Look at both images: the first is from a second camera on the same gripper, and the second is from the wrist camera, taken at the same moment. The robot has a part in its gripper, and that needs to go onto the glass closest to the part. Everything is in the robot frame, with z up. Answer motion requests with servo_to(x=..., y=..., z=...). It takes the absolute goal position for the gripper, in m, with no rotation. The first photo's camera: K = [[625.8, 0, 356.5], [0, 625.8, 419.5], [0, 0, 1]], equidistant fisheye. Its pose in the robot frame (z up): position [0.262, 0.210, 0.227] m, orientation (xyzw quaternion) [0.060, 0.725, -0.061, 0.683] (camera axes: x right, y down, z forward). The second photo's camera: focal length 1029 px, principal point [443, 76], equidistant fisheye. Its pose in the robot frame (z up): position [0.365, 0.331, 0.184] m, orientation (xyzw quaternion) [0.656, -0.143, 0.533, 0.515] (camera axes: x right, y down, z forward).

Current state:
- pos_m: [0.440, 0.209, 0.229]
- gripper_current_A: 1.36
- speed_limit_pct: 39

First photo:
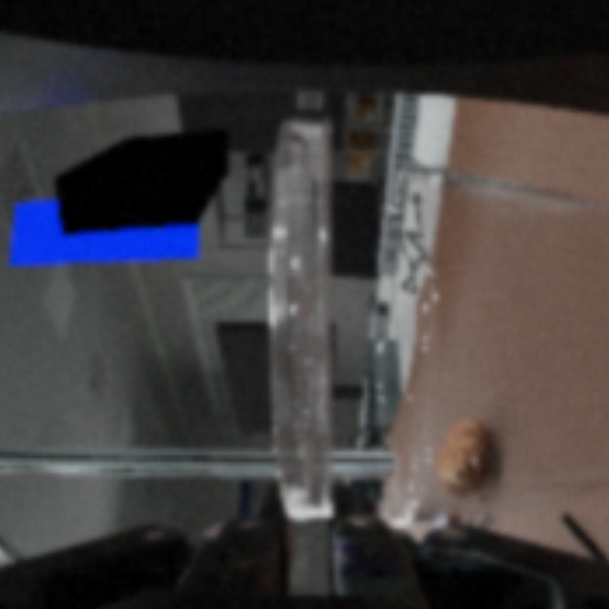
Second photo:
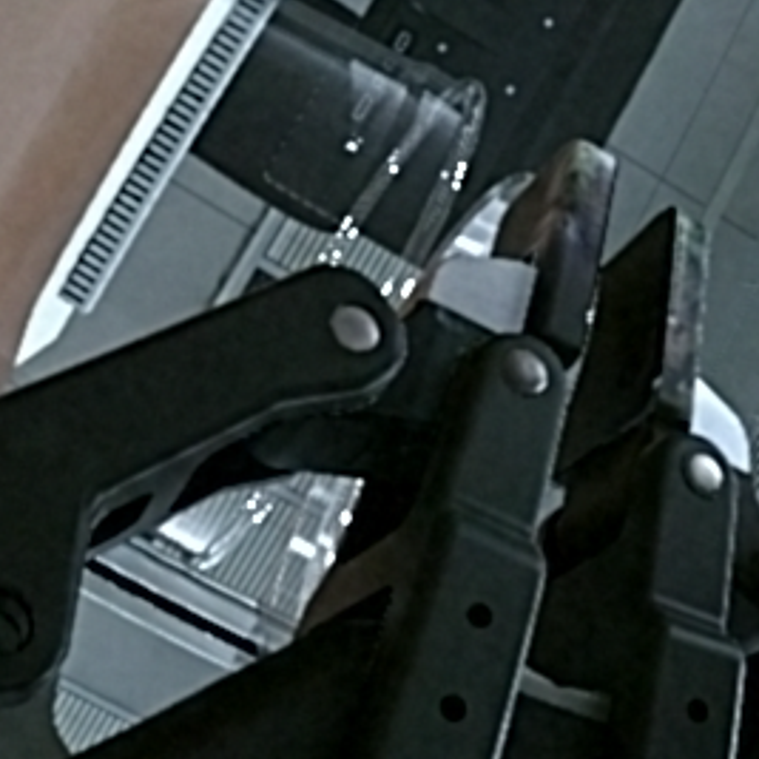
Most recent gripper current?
1.36 A

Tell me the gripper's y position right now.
0.209 m
